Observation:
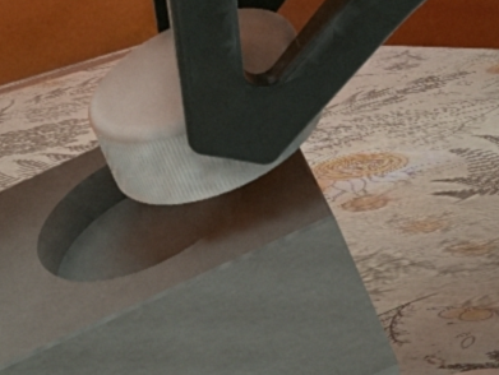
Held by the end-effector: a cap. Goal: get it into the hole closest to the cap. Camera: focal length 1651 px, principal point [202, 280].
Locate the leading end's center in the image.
[218, 135]

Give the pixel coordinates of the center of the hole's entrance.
[141, 205]

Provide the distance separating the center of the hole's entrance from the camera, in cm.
30.1 cm

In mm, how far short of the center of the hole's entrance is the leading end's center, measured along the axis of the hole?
10.1 mm

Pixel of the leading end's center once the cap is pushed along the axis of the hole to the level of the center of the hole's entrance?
[240, 180]

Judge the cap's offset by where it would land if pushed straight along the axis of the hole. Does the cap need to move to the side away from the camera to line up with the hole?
Yes

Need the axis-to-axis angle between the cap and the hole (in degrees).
0°
